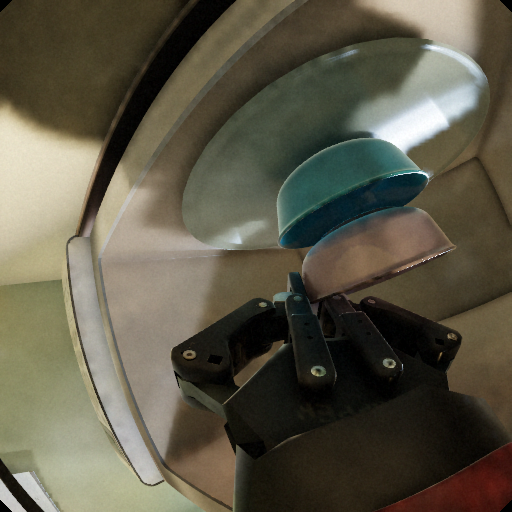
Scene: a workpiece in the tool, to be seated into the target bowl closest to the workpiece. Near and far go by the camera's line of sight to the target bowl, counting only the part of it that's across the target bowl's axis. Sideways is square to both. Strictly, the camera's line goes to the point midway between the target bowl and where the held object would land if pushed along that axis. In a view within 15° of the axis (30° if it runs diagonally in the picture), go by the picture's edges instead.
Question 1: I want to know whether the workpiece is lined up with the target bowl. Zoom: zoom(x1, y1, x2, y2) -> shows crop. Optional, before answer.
zoom(220, 120, 480, 380)
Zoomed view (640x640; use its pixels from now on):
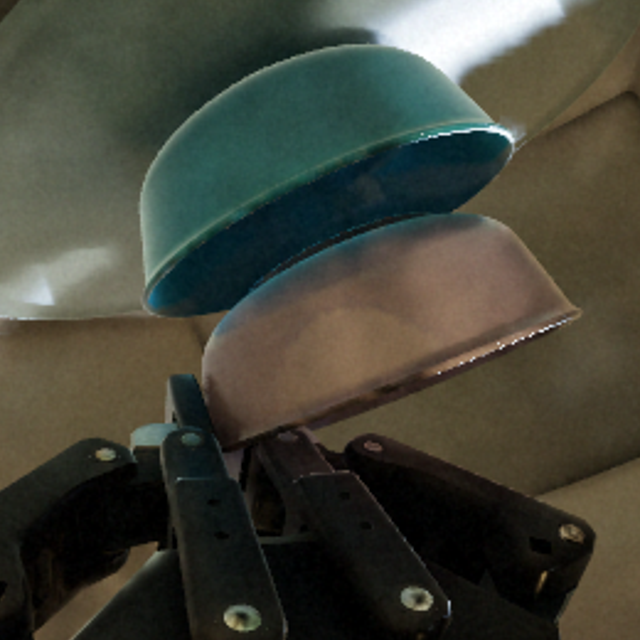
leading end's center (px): [345, 266]
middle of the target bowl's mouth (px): [335, 237]
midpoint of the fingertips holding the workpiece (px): [199, 403]
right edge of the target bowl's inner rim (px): [505, 158]
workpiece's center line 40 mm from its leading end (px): [394, 395]
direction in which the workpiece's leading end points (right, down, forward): [-0.27, -0.92, 0.28]
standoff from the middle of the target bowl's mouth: 7.1 mm
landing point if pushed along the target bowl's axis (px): [335, 244]
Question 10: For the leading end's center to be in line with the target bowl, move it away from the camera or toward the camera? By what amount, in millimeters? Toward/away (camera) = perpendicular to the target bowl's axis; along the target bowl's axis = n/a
Hard to tell from this view: somewhere between 14.0 mm toward and 0.0 mm. I'd look again from closer, or from another side.
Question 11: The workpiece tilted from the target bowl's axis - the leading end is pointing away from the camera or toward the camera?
away
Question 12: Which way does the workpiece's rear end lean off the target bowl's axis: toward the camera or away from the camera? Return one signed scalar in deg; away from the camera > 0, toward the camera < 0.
-5
